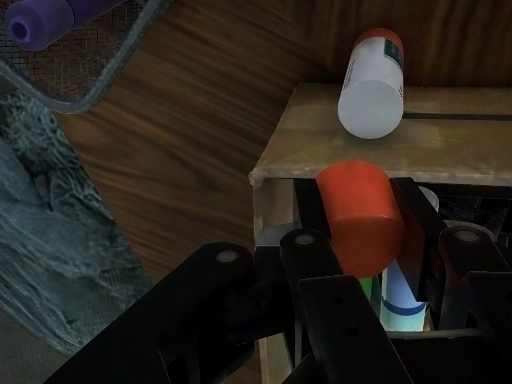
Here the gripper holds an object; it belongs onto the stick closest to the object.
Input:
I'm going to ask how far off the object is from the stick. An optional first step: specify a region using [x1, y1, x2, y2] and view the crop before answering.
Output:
[230, 20, 470, 260]
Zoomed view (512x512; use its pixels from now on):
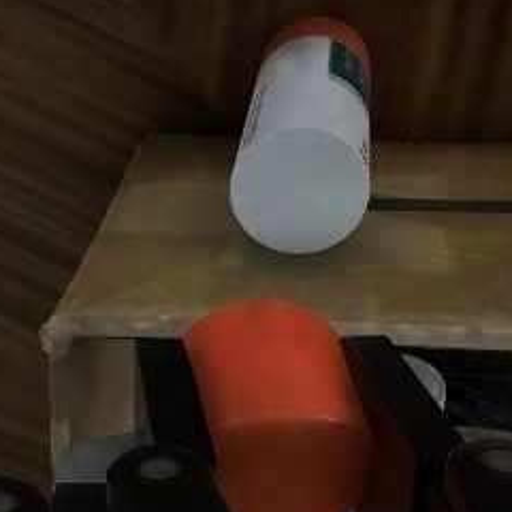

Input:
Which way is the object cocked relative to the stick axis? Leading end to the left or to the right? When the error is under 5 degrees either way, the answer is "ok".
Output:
Left

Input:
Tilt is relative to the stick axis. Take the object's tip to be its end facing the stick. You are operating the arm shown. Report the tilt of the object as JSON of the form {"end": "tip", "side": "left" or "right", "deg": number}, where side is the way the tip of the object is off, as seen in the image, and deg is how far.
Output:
{"end": "tip", "side": "left", "deg": 13}

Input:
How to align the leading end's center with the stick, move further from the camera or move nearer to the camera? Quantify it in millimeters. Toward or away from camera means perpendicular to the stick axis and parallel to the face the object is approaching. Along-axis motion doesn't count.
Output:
Nearer, 6.5 mm

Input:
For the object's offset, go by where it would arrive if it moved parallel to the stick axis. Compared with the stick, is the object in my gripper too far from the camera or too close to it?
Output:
It's too far from the camera.

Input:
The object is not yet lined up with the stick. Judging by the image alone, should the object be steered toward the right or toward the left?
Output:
Toward the right

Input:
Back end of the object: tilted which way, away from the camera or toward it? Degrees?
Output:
Away from the camera, 6°
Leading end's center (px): [254, 374]
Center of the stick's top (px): [298, 192]
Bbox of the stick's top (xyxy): [229, 125, 369, 254]
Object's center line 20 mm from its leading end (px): [273, 463]
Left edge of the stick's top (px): [229, 184]
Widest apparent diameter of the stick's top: 140 px
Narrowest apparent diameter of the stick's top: 128 px
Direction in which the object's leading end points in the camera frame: [0.01, -0.62, 0.79]
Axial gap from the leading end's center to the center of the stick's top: 57.7 mm
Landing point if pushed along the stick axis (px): [279, 221]
